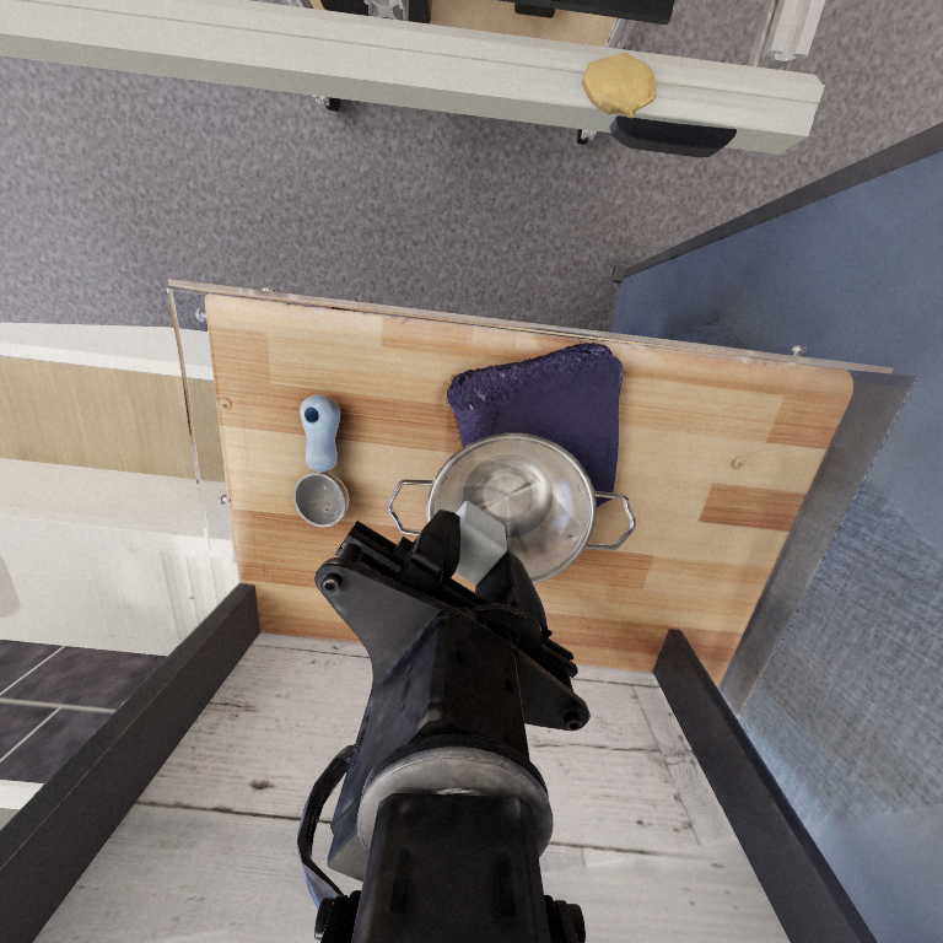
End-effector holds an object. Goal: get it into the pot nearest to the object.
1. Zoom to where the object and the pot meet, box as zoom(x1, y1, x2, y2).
zoom(350, 320, 710, 680)
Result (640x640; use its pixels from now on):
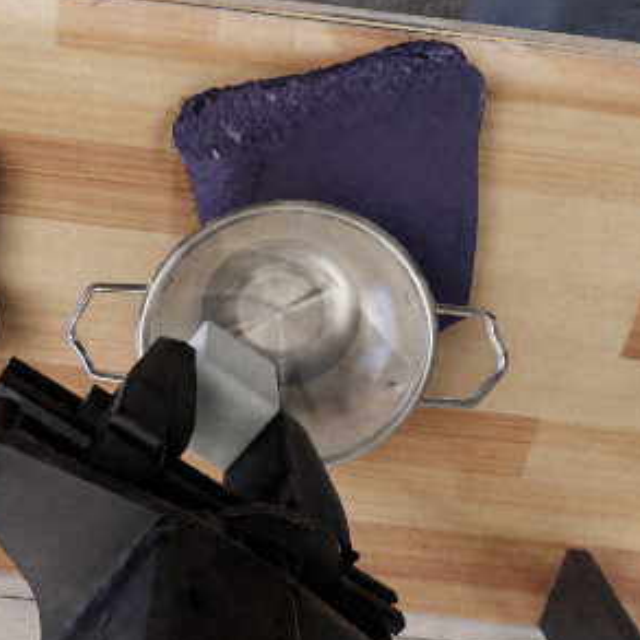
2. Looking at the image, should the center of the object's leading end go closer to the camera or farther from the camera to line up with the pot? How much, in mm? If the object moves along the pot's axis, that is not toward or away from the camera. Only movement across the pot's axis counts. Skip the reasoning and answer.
7.0 mm farther
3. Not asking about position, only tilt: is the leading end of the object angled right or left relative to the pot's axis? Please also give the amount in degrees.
0 degrees
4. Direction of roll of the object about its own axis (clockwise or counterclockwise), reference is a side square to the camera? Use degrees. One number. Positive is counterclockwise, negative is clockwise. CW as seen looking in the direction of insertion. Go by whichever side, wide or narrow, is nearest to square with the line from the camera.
-34
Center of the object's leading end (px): (216, 371)
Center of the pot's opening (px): (286, 349)
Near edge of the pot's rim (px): (279, 213)
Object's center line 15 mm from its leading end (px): (215, 398)
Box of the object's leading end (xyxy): [157, 317, 276, 423]
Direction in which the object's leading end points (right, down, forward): [0.02, -0.33, 0.94]
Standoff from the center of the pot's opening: 24.4 mm
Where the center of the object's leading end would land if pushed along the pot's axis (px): (218, 334)
